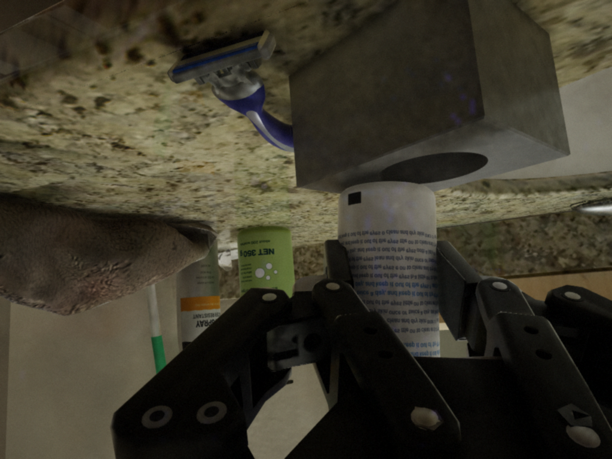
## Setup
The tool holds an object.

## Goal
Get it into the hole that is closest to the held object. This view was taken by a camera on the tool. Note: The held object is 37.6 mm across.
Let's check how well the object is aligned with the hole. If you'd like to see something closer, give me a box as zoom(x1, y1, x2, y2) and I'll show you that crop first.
zoom(190, 80, 560, 450)
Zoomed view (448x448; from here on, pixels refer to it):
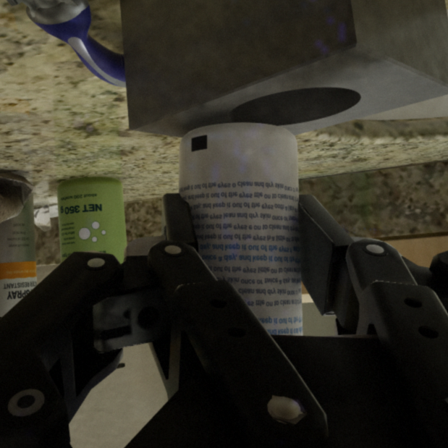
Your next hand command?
Swing the object's back end 5 degrees to the right, pivoting on its leading end. Shift the object 17.7 mm to the right and 10.2 mm toward the viewer. Then slide it straight in.
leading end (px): (236, 134)
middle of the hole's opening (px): (292, 109)
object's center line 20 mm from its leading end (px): (237, 195)
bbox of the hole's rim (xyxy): [228, 87, 360, 126]
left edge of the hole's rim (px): (228, 117)
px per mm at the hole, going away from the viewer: 0.9
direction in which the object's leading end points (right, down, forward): [0.02, -0.99, 0.16]
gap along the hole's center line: 3.3 mm
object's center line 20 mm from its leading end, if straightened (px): (243, 195)
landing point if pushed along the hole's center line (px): (235, 125)
